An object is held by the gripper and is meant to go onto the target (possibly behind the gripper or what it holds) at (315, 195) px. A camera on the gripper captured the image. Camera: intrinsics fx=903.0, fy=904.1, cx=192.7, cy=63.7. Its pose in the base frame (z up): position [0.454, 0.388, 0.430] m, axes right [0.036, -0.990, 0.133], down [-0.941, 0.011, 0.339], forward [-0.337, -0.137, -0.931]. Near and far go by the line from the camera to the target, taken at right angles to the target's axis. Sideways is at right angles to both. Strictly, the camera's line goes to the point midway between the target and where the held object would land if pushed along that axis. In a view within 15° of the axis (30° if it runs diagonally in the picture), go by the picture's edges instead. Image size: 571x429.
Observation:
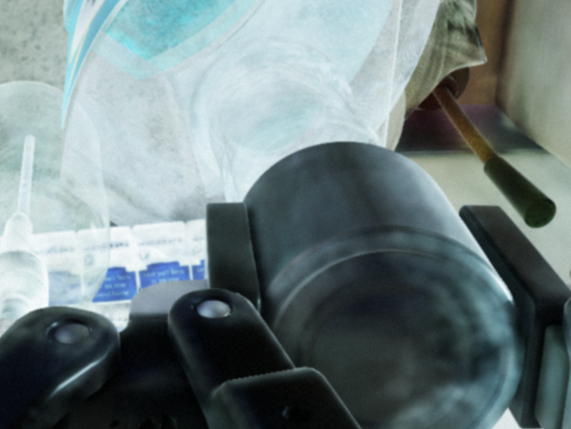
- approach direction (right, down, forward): [-0.13, -0.34, 0.93]
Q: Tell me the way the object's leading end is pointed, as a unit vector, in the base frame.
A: [-0.13, -0.14, -0.98]
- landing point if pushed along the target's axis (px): [316, 194]
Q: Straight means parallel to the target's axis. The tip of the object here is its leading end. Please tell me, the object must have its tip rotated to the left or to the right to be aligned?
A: To the left.
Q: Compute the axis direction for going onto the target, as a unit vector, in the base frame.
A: [0.00, 0.00, -1.00]
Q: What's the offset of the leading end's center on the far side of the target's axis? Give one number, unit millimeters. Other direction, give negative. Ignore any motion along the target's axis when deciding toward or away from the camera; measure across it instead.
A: -0.2
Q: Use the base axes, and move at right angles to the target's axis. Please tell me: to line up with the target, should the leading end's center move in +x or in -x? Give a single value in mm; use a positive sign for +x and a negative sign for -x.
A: -0.3
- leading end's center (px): [343, 244]
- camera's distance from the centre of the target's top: 19.6 cm
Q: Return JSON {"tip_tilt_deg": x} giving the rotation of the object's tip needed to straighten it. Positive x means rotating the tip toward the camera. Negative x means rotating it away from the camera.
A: {"tip_tilt_deg": 10.6}
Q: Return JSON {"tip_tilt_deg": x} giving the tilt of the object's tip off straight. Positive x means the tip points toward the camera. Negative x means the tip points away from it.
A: {"tip_tilt_deg": -10.6}
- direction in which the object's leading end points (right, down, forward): [0.00, -0.21, 0.98]
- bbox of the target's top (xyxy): [236, 121, 394, 265]
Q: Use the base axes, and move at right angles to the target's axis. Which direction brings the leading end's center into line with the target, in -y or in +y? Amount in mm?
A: 0.0 mm
